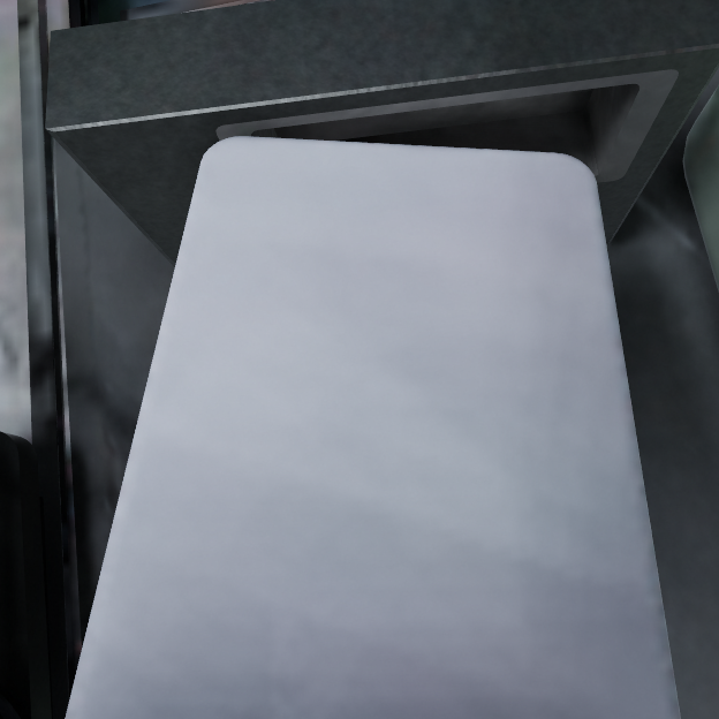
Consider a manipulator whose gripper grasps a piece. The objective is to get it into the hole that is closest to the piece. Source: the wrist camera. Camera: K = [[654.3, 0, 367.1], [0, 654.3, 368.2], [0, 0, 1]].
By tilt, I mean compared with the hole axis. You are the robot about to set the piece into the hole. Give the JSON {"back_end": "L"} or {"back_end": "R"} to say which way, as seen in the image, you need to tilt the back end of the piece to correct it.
{"back_end": "R"}

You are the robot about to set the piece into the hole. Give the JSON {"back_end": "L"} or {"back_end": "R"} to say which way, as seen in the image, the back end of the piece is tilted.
{"back_end": "L"}

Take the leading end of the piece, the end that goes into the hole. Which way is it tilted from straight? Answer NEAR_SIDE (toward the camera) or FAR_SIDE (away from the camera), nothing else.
FAR_SIDE

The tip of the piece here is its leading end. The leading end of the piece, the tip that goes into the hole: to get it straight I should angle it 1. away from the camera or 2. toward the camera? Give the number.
2

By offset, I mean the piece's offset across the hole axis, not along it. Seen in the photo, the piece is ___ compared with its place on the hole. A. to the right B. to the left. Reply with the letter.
B

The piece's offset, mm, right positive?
-11.4 mm

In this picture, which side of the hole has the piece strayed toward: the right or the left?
It has strayed toward the left.

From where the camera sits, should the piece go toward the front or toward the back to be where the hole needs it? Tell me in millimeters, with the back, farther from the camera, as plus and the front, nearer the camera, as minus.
+10.3 mm

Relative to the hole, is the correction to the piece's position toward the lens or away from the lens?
Away from the lens

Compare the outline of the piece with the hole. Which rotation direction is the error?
Clockwise
